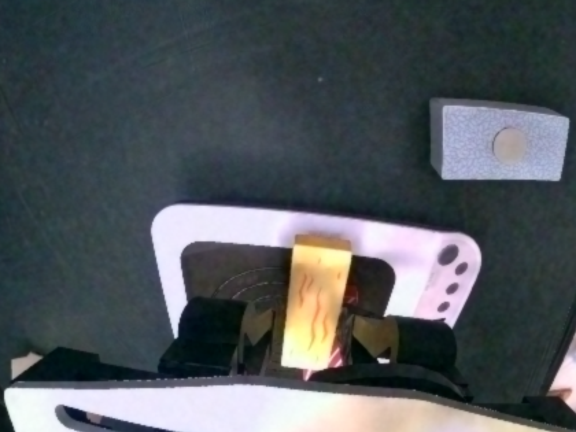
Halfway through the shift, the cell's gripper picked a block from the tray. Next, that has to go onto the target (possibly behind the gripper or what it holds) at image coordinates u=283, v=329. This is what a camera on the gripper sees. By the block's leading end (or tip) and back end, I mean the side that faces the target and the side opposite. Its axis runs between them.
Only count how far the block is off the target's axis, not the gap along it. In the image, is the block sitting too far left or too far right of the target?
Right
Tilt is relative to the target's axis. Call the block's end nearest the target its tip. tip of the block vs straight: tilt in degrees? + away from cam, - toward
+5°
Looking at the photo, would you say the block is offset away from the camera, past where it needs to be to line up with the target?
No
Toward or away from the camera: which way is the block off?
Toward the camera
